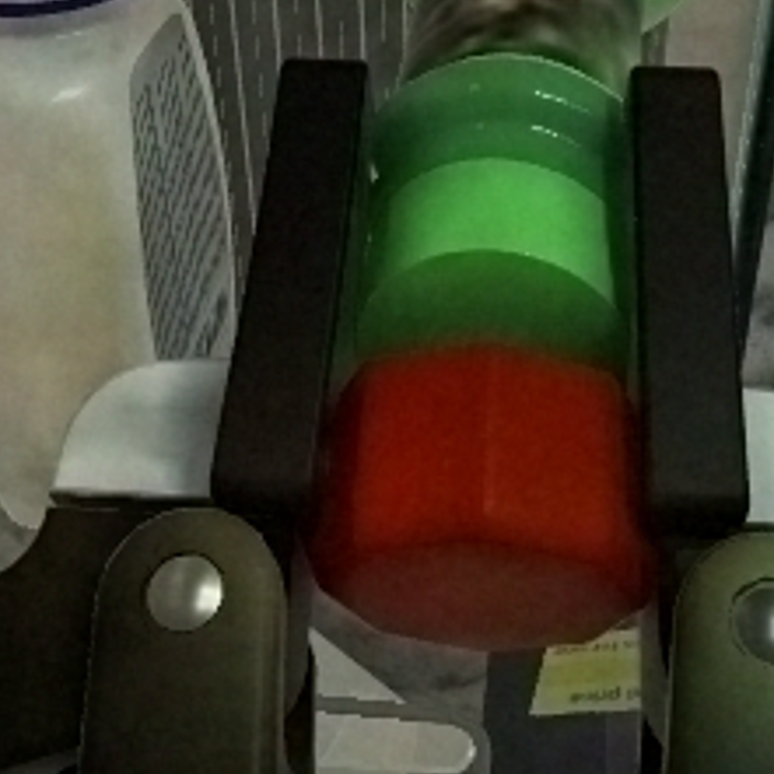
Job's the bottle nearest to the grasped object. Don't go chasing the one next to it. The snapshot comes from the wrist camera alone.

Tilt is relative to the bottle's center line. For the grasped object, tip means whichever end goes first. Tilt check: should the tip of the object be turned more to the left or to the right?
right

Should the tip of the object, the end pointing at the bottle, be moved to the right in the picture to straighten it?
Yes

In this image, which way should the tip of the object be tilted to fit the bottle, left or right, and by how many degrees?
Right, 3.8 degrees

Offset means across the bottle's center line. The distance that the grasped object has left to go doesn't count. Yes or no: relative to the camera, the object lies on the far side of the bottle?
Yes

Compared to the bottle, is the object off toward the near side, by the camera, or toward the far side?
Toward the far side, 3 mm.

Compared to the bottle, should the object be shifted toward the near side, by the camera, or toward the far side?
Toward the near side, 3 mm.

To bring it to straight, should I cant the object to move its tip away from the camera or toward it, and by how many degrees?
Tip away from the camera, 17.0°

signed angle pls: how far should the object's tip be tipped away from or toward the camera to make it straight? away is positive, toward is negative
+17.0°

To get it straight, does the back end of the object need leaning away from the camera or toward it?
Toward the camera
